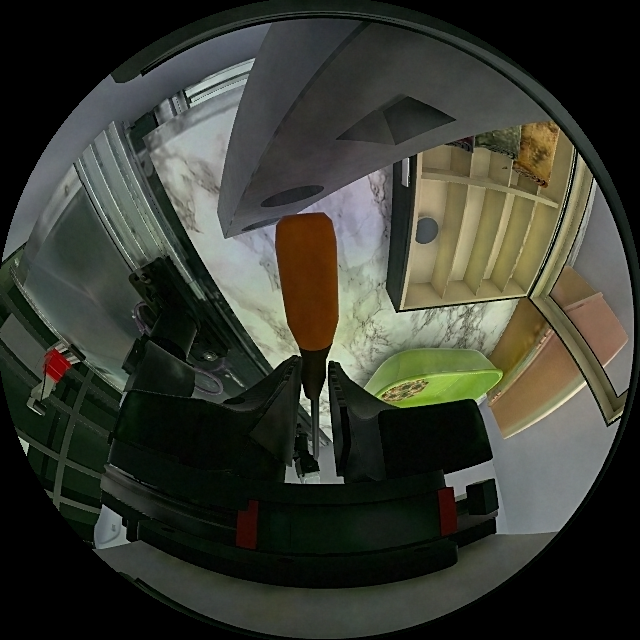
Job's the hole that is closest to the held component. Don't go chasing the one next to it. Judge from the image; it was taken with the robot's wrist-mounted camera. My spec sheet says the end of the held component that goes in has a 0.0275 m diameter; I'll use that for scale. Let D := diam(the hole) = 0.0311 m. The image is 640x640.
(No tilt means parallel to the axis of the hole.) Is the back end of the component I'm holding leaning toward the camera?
No.

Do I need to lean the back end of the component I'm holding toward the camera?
Yes.

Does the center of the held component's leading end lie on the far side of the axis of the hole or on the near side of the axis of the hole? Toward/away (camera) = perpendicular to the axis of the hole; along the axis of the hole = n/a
near side

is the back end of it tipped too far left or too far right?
left

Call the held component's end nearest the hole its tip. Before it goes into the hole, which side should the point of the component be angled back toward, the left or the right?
It should be angled back toward the left.
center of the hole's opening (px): [292, 196]
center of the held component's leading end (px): [303, 212]
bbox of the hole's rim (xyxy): [260, 185, 324, 207]
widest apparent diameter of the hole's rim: 66 px
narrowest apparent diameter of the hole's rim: 14 px
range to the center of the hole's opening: 11.1 cm
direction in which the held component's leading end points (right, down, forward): [-0.04, -0.89, -0.46]
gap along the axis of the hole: 10.5 mm
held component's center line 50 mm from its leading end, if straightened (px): [332, 316]
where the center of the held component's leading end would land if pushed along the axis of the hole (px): [297, 191]
